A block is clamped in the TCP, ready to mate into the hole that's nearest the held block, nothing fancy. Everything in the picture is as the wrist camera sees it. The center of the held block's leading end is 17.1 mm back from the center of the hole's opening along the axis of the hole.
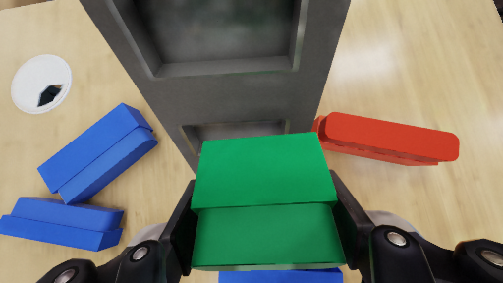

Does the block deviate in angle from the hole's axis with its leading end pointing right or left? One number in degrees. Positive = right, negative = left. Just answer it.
-0.1
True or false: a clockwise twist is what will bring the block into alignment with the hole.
True
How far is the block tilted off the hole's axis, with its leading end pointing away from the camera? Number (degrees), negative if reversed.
1.1
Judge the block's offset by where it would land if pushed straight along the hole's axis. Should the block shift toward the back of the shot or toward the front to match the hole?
Toward the back
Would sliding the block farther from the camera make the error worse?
No
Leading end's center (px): (260, 152)
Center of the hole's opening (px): (236, 140)
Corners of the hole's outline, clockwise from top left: (180, 125), (286, 119), (281, 152), (197, 156)
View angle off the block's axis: 54.5°
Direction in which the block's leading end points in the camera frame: [-0.01, -0.78, 0.63]
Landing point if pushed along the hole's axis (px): (259, 131)
